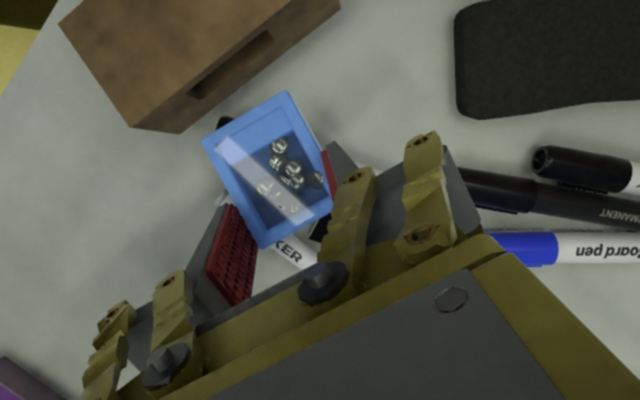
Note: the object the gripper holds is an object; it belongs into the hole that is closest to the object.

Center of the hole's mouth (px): (231, 67)
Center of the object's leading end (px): (246, 117)
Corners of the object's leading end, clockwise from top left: (198, 139), (285, 87), (292, 96), (212, 143)
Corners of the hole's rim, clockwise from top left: (183, 94), (265, 28), (276, 41), (201, 100)
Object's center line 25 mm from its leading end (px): (274, 167)
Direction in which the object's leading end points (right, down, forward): [-0.48, -0.88, 0.02]
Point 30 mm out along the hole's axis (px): (270, 122)
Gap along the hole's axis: 22.1 mm
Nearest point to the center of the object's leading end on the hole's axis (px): (260, 108)
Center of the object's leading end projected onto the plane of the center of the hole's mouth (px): (218, 75)
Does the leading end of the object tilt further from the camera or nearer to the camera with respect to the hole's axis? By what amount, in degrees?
1° further
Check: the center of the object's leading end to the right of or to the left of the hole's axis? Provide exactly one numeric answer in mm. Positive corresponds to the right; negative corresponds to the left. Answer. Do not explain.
-7.0
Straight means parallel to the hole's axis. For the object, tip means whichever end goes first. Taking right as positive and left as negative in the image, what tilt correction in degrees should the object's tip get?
-6°
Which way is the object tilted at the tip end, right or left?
Right
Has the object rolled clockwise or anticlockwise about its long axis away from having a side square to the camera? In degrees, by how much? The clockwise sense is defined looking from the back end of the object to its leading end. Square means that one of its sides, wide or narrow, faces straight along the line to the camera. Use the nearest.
9° anticlockwise
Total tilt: 6°
